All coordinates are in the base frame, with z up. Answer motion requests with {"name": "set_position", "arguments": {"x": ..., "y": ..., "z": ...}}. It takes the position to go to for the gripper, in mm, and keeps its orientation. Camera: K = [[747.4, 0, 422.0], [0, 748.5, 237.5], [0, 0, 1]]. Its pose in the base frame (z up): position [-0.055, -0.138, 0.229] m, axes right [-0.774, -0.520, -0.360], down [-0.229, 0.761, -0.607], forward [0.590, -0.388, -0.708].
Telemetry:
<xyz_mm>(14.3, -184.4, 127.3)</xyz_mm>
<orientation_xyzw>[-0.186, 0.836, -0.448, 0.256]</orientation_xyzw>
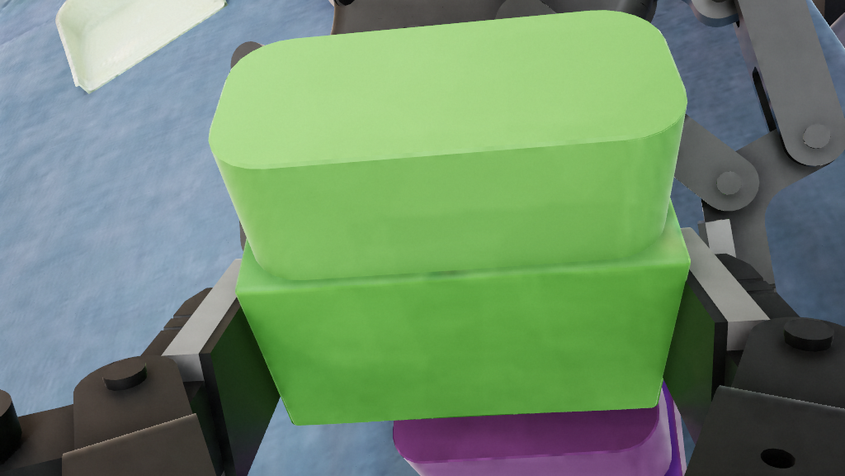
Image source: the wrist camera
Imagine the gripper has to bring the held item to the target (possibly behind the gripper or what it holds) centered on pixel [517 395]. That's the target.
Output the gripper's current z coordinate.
127.3 mm
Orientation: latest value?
[-0.186, 0.836, -0.448, 0.256]
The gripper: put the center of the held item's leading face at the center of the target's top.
{"name": "set_position", "arguments": {"x": 8.6, "y": -176.9, "z": 93.3}}
